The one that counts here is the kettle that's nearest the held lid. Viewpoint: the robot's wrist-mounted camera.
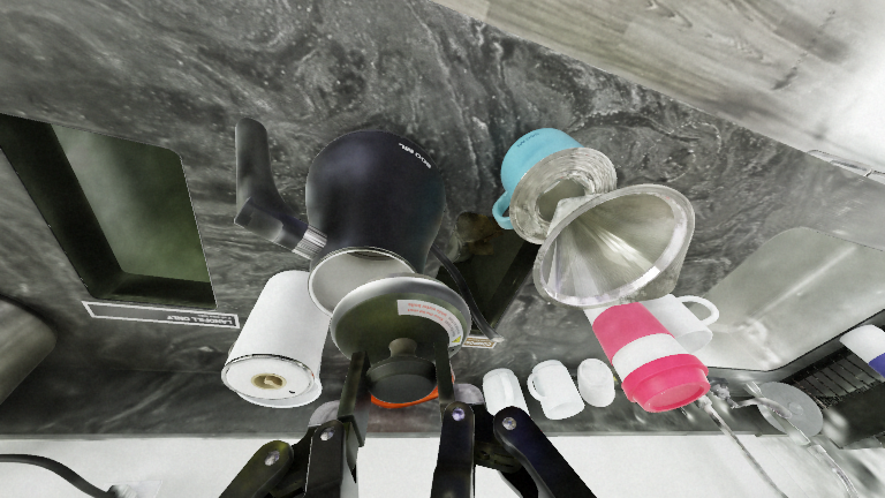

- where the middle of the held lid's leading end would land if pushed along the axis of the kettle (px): x=403, y=275
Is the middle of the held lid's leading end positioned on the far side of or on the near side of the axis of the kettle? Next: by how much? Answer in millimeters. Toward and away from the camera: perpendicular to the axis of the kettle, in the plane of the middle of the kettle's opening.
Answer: 18 mm to the near side
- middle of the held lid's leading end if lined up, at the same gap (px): x=361, y=330
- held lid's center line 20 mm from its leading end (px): x=403, y=340
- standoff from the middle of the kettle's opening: 34 mm
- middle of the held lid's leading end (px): x=403, y=312
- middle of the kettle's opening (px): x=366, y=291
